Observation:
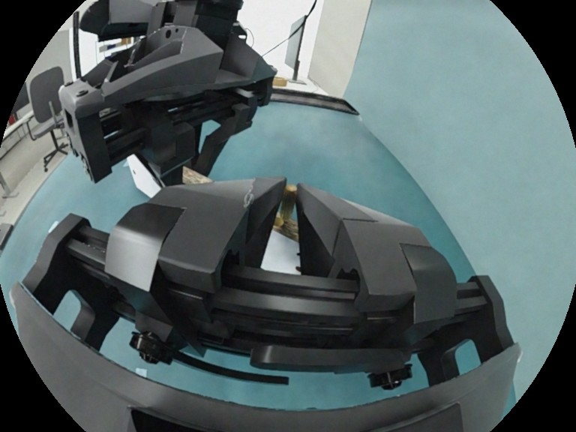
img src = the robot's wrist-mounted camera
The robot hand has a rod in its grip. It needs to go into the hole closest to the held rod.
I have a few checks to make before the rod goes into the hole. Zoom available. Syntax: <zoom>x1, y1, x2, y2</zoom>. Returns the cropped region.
<zoom>220, 170, 320, 270</zoom>
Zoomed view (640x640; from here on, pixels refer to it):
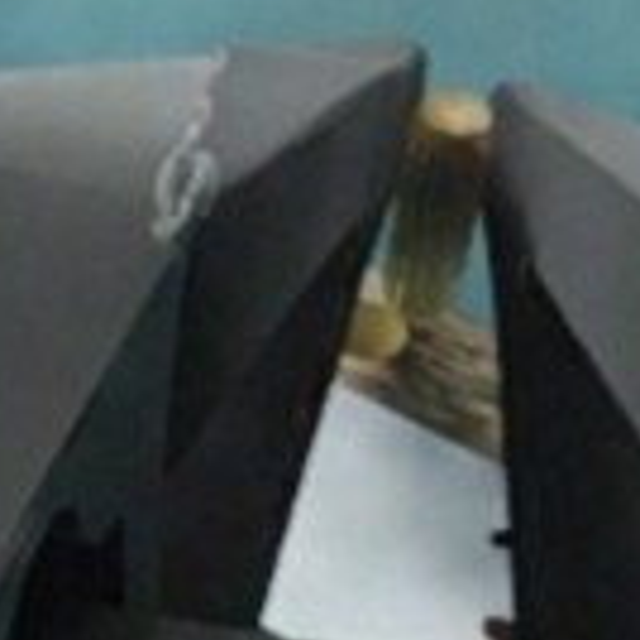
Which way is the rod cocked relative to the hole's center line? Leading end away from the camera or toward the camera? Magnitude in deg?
away, 1°
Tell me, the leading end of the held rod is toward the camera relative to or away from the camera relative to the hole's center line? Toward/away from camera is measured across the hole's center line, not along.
away
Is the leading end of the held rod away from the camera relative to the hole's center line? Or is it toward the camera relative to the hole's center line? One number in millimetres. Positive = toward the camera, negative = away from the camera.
-2
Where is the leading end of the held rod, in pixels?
(417, 305)
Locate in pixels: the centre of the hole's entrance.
(365, 329)
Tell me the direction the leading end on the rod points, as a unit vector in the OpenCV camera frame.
[-0.15, 0.68, 0.72]
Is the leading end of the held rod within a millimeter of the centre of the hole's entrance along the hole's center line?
no
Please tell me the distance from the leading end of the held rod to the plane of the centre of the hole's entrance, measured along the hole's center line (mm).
3 mm
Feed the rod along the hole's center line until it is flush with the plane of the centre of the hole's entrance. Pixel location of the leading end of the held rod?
(412, 327)
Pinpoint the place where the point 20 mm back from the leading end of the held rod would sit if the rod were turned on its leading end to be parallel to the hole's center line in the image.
(451, 150)
